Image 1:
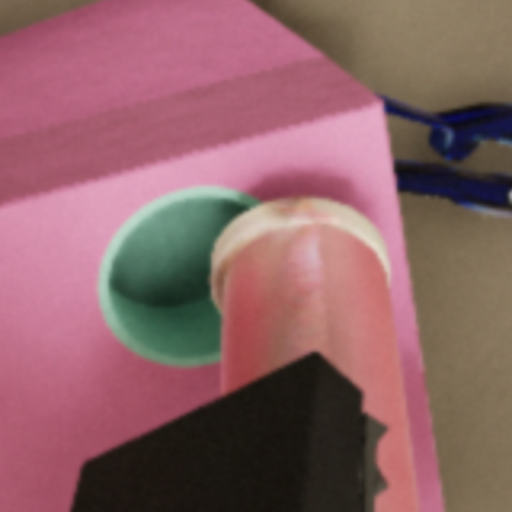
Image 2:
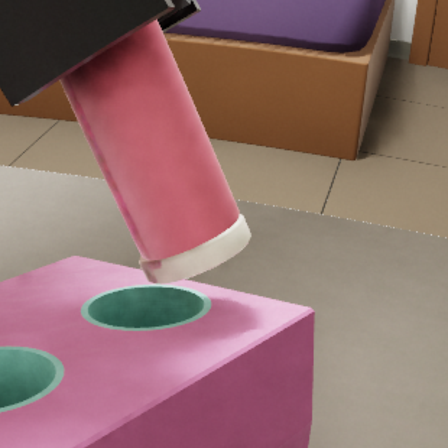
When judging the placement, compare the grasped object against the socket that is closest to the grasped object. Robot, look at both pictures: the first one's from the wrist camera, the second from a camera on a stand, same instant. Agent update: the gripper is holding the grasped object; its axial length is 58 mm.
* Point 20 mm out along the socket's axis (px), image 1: (238, 349)
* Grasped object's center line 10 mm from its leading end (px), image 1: (302, 317)

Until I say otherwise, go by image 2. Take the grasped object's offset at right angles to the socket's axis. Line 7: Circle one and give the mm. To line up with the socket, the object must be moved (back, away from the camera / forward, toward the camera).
Back, away from the camera, 4.7 mm

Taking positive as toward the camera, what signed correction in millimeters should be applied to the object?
-4.7 mm
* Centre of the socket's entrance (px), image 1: (198, 279)
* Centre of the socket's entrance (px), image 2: (145, 305)
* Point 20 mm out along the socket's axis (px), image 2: (139, 205)
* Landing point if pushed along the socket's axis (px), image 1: (275, 231)
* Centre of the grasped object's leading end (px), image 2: (199, 258)
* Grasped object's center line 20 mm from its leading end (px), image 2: (154, 159)

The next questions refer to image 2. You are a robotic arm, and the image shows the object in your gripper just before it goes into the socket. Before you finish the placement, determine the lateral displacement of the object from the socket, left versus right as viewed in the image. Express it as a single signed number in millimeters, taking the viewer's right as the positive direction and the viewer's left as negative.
+10.6 mm

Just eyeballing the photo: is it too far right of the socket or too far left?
It's too far right.
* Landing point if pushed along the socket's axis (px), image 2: (201, 311)
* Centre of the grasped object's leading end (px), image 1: (299, 262)
